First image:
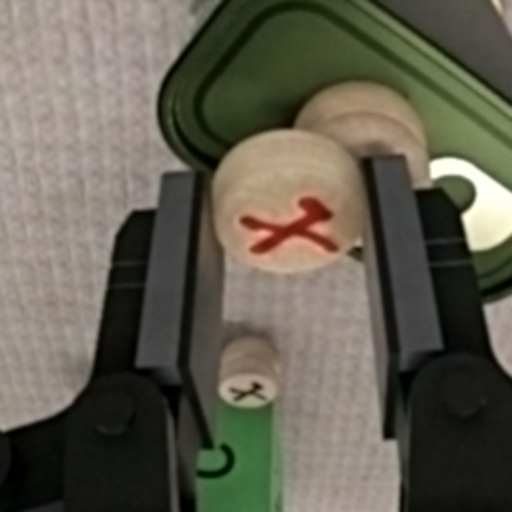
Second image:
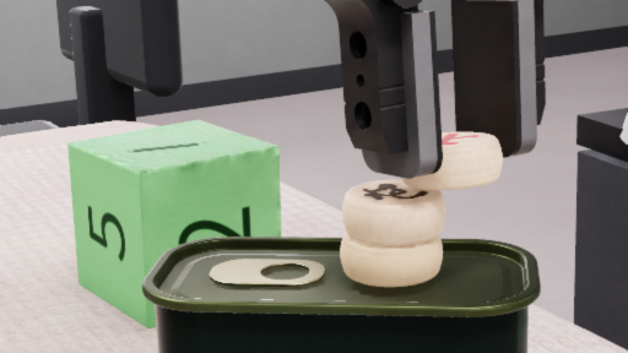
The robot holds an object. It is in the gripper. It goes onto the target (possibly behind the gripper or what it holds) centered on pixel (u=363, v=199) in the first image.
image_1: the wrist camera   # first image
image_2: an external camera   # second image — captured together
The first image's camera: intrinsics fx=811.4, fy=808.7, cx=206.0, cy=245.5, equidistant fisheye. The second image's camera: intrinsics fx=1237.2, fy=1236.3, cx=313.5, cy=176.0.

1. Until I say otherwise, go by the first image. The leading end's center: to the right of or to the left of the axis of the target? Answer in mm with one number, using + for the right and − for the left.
-12

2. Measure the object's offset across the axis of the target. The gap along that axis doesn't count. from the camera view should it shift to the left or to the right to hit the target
to the right

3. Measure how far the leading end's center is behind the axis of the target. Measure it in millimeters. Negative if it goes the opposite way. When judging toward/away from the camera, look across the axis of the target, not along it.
-7

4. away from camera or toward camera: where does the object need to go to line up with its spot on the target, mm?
away from camera, 7 mm

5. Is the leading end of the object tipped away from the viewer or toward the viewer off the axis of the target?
Toward

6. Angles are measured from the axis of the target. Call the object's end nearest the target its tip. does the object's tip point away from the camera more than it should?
no

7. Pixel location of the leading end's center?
(287, 181)

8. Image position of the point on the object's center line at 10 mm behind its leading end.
(289, 226)

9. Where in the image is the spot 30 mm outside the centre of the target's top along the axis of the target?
(383, 335)

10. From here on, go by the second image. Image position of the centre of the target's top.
(393, 191)

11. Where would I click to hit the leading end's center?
(451, 180)

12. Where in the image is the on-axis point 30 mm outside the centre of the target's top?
(391, 68)

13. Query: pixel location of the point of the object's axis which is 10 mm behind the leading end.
(448, 139)

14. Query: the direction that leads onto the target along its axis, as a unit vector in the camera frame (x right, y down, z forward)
[0.03, 0.96, 0.27]

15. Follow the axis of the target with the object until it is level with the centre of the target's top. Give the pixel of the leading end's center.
(451, 187)

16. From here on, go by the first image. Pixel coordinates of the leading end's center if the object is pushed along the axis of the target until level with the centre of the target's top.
(287, 174)
